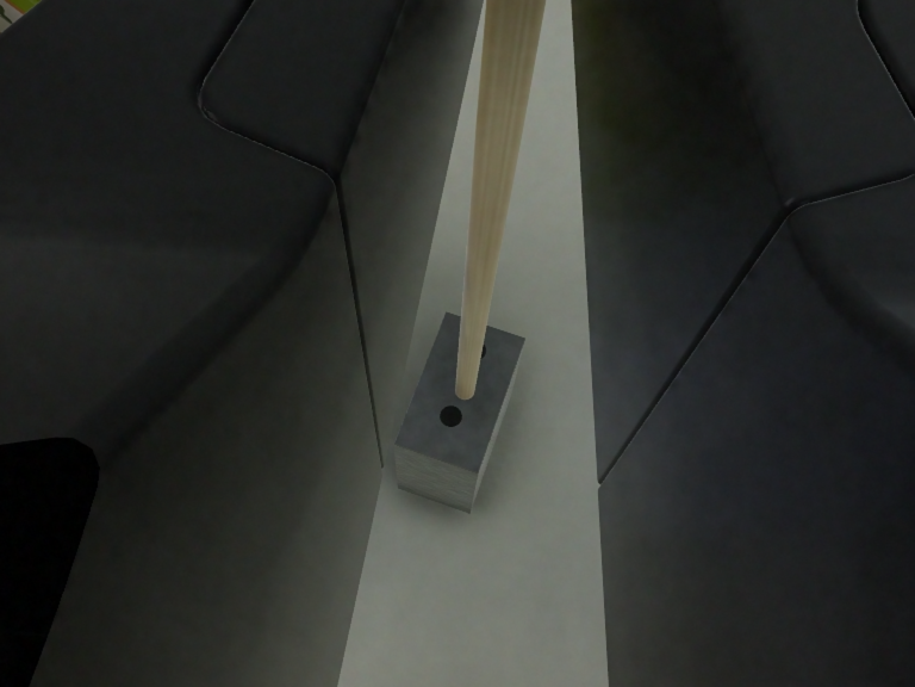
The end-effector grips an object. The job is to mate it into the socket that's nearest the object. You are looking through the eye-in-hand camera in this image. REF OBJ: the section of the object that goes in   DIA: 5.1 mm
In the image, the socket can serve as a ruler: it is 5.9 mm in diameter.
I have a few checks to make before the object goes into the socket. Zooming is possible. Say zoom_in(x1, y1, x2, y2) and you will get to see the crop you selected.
zoom_in(430, 330, 550, 450)
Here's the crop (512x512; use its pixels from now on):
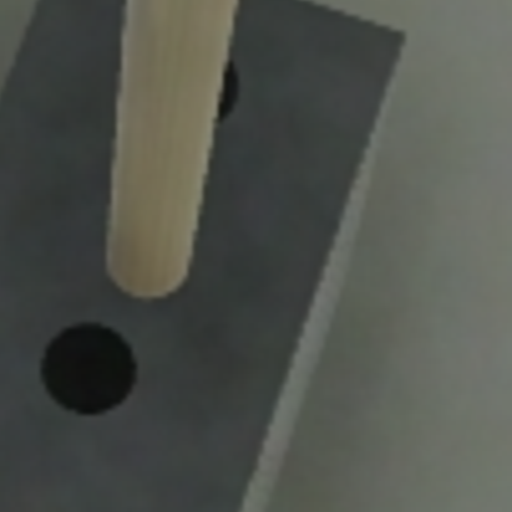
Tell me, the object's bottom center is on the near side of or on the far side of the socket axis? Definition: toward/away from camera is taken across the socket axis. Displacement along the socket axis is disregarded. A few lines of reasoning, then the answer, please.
Bottom at (147,260), socket at (88,368)
Gap along the axis ≈ 9.1 mm
Pushed straight in, it lands at (141,311)
Its miss has a component of 62.3 px to the far side
Scale that way ≈ 15.34 px/mm
Offset = 62.3 / 15.34 = 4.1 mm
Final answer: far side
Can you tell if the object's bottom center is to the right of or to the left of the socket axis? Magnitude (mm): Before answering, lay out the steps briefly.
Bottom at (147,260), socket at (88,368)
Gap along the axis ≈ 9.1 mm
Pushed straight in, it lands at (141,311)
Its miss has a component of 46.6 px right
Scale that way ≈ 16.06 px/mm
Offset = 46.6 / 16.06 = 2.9 mm
Final answer: right, 2.9 mm
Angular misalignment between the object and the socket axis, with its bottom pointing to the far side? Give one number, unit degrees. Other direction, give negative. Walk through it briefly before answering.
If it were straight, the object would be seen about 20° from end-on
It's seen about 15° from end-on
Its upper end leans 20 - 15 = 5° to the near side, so its bottom points to the far side
Final answer: 5
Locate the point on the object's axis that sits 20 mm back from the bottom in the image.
(159,169)
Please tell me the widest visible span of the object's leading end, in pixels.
83 px
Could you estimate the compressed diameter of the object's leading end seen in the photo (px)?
81 px
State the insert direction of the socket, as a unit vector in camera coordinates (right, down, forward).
[-0.03, 0.39, 0.92]
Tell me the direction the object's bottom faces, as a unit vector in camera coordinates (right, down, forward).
[-0.03, 0.30, 0.95]
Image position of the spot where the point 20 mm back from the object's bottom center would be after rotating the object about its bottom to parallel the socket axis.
(162,134)
